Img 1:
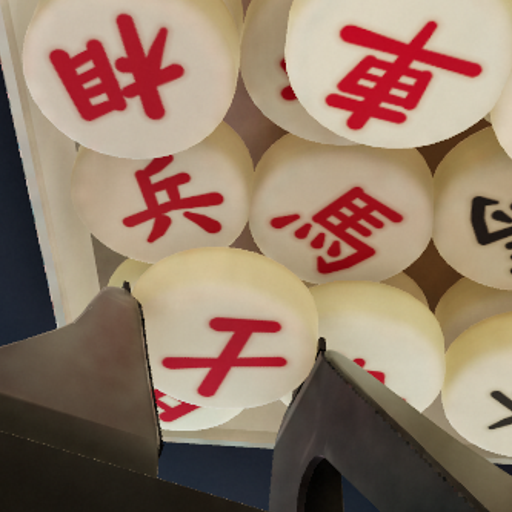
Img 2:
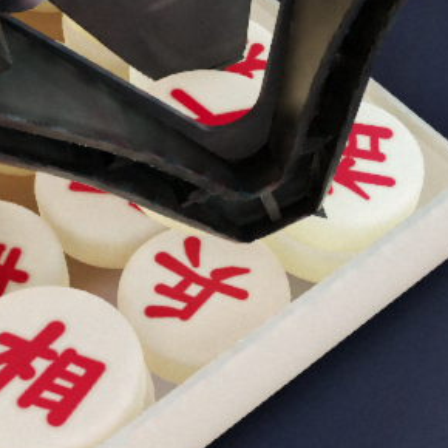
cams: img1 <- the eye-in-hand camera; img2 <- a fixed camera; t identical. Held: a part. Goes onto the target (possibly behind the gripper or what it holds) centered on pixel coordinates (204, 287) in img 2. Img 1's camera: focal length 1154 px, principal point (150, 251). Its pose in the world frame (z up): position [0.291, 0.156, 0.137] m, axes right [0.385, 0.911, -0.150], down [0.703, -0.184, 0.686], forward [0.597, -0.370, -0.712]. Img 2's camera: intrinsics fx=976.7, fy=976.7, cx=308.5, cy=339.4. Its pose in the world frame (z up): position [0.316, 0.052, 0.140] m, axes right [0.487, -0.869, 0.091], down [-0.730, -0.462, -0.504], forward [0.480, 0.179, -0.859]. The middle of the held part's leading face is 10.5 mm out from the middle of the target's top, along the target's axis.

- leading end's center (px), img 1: (223, 306)
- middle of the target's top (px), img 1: (158, 205)
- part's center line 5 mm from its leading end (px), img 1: (220, 333)
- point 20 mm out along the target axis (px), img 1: (135, 304)
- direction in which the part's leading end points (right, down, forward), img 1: [0.13, -0.71, 0.69]
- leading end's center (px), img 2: (209, 172)
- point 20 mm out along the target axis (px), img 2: (204, 206)
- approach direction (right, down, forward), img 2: [-0.09, 0.50, 0.86]
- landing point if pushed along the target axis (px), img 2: (209, 214)
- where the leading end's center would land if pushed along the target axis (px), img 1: (231, 255)
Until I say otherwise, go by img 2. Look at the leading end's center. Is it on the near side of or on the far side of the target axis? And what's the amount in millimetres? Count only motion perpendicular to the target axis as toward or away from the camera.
13.9 mm to the far side
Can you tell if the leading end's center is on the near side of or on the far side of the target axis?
far side
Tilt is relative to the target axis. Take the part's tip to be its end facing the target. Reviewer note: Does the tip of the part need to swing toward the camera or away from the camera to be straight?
The tip needs to swing 2° away from the camera.
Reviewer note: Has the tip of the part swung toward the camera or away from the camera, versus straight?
The tip has swung 2° toward the camera.
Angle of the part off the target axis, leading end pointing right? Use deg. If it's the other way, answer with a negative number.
-1
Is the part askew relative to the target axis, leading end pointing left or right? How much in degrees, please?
1 degree left
